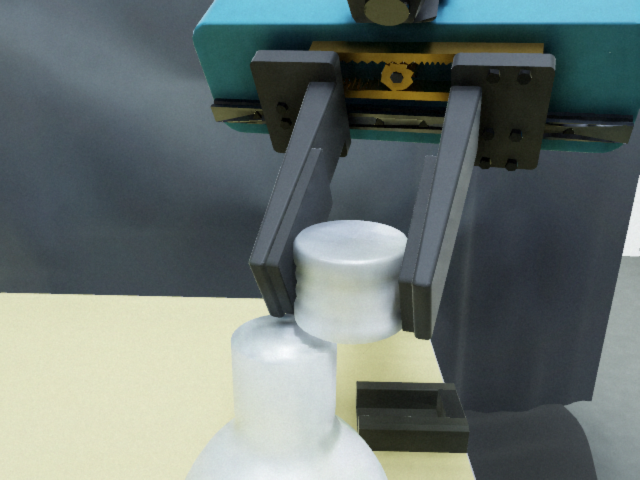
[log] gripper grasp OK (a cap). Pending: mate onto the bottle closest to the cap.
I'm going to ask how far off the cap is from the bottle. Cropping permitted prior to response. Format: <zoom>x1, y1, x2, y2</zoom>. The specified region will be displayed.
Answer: <zoom>130, 100, 510, 480</zoom>
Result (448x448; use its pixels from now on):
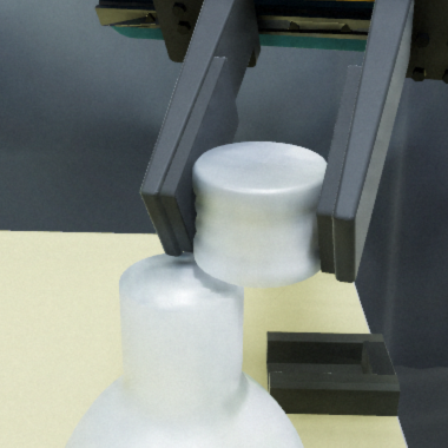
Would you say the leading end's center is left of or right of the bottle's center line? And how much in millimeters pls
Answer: 16.9 mm right
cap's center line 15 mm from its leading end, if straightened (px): (261, 194)
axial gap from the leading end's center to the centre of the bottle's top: 3.6 mm
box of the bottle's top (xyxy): [118, 251, 244, 313]
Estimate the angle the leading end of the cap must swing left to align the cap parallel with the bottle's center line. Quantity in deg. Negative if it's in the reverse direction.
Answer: 0
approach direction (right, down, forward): [-0.01, 0.94, 0.33]
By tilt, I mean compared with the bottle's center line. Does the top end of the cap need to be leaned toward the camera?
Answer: No
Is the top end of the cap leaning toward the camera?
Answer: Yes
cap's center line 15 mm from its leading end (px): (261, 194)
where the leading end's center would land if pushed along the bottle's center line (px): (259, 271)
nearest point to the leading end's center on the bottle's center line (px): (181, 264)
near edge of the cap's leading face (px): (263, 292)
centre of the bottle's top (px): (182, 280)
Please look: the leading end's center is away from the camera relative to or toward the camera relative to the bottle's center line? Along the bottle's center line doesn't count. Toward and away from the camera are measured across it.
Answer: away
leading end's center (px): (259, 257)
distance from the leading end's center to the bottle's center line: 17.3 mm
